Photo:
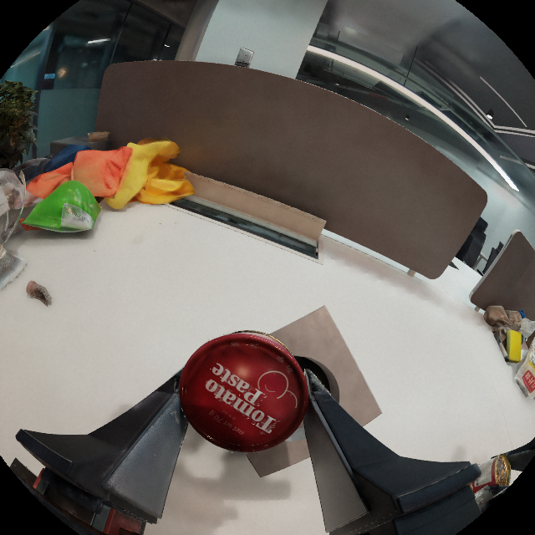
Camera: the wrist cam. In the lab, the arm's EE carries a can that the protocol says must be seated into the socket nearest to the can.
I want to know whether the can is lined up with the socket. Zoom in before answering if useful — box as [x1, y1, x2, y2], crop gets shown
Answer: [130, 190, 380, 440]
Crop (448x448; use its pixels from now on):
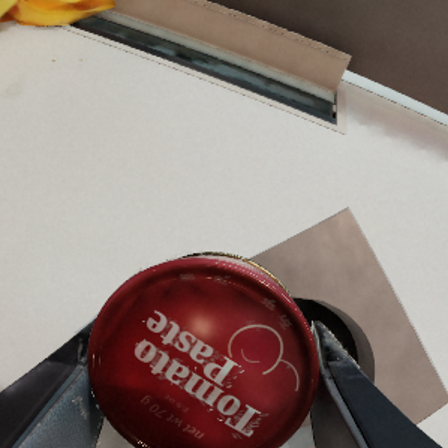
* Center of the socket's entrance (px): x=297, y=376
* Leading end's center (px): x=213, y=338
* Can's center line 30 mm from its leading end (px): x=203, y=364
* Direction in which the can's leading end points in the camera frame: [0.00, 0.27, 0.96]
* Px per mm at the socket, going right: 2.9
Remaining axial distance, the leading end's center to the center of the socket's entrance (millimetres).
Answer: Hard to tell when looking along the axis: probably 11 to 26 mm. A look from the side would settle it.
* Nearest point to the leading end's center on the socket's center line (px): x=302, y=385
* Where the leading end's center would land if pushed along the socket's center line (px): x=216, y=333
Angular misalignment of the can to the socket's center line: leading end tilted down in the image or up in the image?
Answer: Up
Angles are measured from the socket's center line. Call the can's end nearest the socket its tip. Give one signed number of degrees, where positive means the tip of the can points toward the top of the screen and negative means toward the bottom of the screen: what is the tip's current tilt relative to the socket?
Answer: 6.2
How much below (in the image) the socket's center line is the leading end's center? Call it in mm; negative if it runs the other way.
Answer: -16
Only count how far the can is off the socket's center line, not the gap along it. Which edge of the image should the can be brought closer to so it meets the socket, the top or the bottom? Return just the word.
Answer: bottom
